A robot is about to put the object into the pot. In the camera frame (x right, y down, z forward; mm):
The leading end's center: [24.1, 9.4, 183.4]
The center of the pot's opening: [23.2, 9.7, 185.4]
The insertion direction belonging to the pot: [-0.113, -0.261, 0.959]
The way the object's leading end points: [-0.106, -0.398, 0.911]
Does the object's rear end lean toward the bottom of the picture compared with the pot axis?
Yes
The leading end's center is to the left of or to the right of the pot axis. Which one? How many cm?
0.1 cm right
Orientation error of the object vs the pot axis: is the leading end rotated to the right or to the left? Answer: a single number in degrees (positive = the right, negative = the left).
0
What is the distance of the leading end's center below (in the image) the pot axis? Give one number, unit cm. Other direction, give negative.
-0.1
